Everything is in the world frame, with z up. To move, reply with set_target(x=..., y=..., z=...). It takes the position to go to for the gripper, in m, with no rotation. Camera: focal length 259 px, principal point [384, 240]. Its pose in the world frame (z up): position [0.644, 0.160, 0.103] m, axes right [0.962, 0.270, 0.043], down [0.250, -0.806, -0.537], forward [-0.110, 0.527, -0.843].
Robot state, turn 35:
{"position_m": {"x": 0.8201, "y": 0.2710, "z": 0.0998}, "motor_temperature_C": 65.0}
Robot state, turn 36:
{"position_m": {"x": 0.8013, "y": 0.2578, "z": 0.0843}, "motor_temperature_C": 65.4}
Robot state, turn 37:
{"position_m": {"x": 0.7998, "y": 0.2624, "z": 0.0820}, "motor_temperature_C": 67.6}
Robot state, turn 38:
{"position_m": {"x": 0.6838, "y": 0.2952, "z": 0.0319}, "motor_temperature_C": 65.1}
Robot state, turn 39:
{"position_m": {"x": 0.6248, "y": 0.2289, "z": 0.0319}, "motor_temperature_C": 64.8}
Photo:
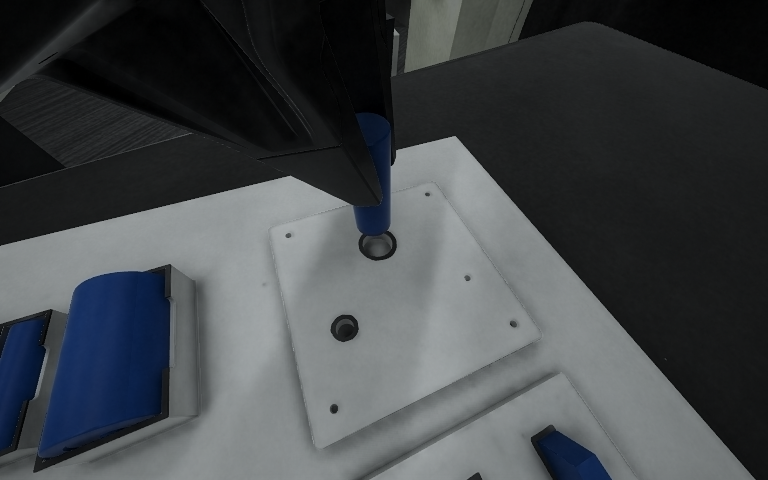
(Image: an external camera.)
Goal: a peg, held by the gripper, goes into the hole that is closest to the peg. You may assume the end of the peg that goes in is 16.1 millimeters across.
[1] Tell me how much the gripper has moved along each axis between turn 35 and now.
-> {"x": -0.1953, "y": -0.0421, "z": -0.0679}
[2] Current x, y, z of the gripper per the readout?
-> {"x": 0.6248, "y": 0.2289, "z": 0.0319}
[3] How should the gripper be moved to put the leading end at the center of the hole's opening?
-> set_target(x=0.6255, y=0.2354, z=0.0035)
